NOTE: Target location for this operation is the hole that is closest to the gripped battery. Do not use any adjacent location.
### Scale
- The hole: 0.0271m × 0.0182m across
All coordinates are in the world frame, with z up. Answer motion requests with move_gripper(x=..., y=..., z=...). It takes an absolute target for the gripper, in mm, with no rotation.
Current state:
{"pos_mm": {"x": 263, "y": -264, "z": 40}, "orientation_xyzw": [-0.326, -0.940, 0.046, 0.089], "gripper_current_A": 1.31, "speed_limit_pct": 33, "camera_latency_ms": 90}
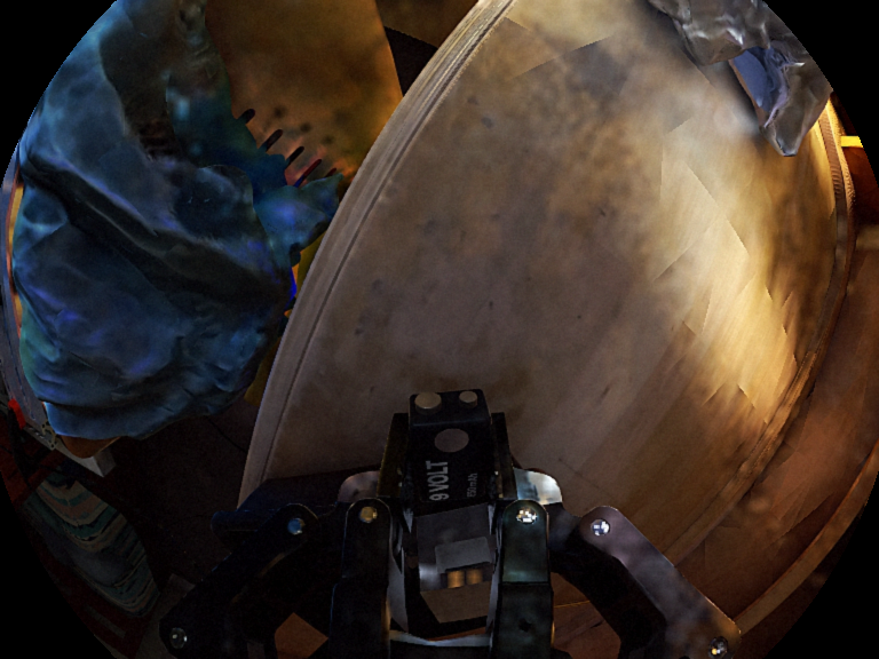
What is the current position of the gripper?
{"x": 263, "y": -264, "z": 40}
